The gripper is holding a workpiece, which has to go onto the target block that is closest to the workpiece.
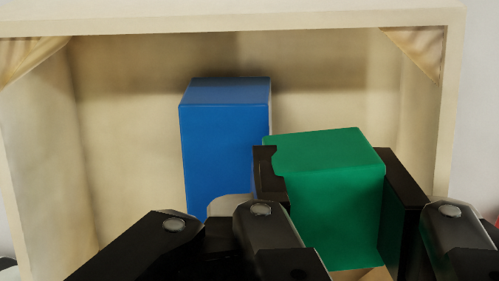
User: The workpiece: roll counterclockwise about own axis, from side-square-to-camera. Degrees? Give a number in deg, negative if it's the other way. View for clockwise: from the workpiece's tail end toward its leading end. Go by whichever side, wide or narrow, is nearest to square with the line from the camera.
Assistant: -18

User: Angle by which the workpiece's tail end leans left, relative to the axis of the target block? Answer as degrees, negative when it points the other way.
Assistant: -9

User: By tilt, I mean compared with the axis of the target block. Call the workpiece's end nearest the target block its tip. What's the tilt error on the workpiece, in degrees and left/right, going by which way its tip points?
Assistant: 9° left

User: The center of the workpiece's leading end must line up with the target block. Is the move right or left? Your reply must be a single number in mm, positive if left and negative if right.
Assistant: 26.9

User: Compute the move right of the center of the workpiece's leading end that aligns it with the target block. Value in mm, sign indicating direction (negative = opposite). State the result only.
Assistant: -26.9

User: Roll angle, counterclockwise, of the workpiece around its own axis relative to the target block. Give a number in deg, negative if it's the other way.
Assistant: 2

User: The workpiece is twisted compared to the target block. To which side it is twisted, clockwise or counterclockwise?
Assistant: Counterclockwise

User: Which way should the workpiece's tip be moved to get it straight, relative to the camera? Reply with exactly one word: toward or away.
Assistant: toward

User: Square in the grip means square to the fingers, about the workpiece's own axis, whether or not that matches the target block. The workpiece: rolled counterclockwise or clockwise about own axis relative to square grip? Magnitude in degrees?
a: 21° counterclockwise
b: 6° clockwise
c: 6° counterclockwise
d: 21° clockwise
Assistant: c

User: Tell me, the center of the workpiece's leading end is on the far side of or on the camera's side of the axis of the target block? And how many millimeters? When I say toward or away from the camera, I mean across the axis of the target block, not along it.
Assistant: 14.9 mm to the camera's side

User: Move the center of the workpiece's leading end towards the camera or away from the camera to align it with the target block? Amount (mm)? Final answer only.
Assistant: 14.9 mm away

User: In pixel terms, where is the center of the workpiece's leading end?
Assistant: (312, 177)

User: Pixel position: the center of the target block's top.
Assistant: (226, 187)

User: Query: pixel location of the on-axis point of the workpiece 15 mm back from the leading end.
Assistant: (321, 199)

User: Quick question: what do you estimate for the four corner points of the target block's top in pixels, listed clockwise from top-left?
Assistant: (176, 104), (268, 104), (272, 262), (190, 260)

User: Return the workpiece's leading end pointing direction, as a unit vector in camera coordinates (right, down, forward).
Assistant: [-0.04, -0.33, 0.94]

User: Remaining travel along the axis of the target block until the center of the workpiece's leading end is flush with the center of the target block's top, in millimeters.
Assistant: 13.0 mm

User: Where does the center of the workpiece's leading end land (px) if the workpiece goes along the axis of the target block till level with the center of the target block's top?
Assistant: (311, 158)

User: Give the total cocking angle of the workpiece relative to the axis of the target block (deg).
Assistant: 10
